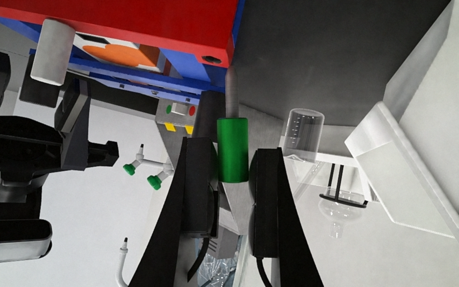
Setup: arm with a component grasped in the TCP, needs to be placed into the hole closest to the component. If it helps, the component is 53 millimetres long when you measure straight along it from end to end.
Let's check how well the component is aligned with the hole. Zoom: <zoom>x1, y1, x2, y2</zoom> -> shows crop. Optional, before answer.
<zoom>180, 20, 280, 120</zoom>
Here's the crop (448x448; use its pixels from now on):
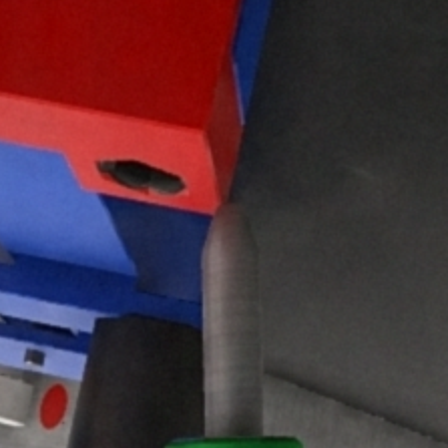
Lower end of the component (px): (230, 205)
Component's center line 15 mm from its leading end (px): (233, 352)
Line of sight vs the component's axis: 76 degrees
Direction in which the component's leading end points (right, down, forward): [-0.02, -1.00, -0.03]

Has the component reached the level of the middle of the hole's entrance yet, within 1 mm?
Yes
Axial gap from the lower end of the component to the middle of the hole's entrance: 1 mm
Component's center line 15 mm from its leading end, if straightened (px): (198, 347)
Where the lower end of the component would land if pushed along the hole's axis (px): (231, 198)

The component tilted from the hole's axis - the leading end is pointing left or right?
Left

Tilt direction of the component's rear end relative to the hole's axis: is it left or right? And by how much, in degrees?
Right, 14 degrees
